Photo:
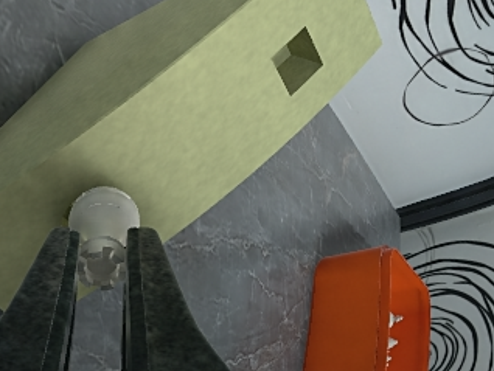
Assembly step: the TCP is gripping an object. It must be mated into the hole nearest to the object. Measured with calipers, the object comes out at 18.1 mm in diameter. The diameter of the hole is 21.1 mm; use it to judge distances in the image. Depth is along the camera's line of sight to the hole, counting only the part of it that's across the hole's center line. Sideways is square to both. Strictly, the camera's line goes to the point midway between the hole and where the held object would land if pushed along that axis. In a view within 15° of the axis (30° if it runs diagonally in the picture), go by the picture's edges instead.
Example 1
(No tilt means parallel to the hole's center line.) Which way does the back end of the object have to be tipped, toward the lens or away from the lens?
Away from the lens

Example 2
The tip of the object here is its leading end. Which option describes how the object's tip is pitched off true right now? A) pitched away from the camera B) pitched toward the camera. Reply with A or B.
A

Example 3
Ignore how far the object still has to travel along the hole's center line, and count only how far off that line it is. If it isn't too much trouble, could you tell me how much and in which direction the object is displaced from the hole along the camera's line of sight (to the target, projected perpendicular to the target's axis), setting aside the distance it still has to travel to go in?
3 mm toward the camera

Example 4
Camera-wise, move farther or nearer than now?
Farther

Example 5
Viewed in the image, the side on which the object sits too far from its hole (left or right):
Right

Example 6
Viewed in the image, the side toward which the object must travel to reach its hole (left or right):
Left

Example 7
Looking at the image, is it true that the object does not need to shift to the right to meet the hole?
Yes

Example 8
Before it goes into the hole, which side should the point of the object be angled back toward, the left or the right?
It should be angled back toward the left.

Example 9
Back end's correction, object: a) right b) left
a

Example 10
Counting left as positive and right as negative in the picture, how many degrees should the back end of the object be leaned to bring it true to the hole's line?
-12°
